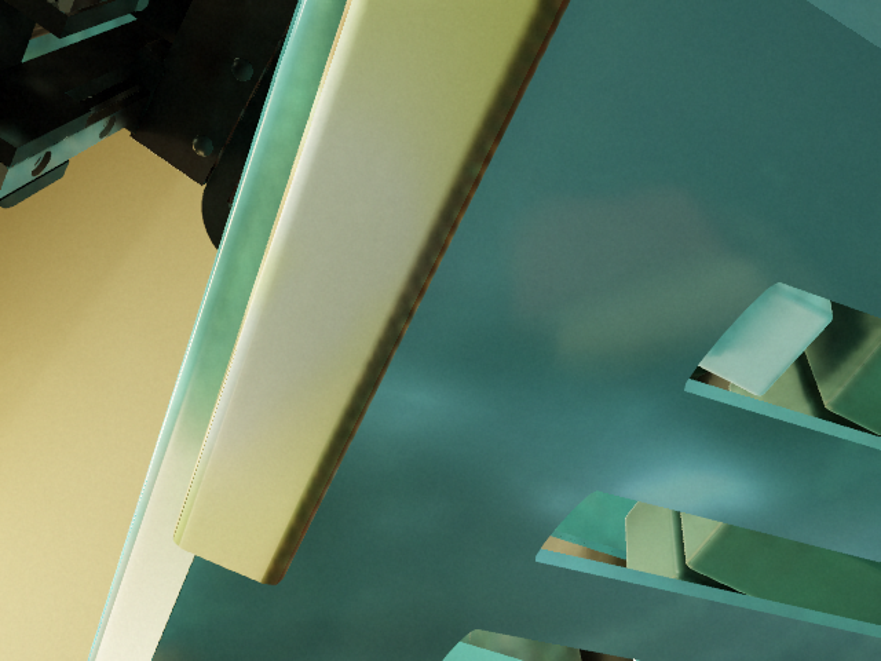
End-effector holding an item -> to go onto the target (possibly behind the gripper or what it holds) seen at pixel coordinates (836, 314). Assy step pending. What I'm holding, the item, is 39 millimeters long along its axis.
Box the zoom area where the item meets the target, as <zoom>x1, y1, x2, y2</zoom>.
<zoom>561, 170, 881, 490</zoom>
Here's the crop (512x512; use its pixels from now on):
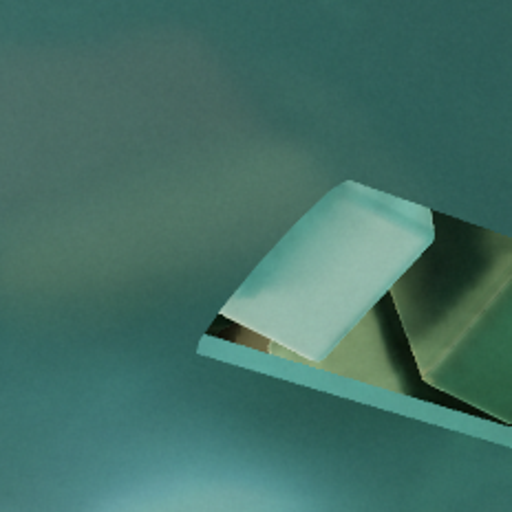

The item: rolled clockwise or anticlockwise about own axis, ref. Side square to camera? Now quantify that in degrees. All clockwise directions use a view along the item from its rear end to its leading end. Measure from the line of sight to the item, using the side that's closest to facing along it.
26.6° clockwise

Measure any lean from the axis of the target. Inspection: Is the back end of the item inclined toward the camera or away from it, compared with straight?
The back end is inclined 2.9° away from the camera.

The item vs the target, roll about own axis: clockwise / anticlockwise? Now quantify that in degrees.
7.5° clockwise

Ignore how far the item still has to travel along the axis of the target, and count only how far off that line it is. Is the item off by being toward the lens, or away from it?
Away from the lens, 3.0 mm.

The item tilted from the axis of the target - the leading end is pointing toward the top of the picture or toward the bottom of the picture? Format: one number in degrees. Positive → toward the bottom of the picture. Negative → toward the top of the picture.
1.0

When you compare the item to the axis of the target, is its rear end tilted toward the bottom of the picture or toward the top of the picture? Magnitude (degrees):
1.0° up
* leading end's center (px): [368, 215]
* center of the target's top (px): [440, 230]
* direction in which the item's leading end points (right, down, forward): [0.89, 0.45, 0.04]
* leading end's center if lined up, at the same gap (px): [387, 204]
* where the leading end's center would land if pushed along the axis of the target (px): [420, 241]
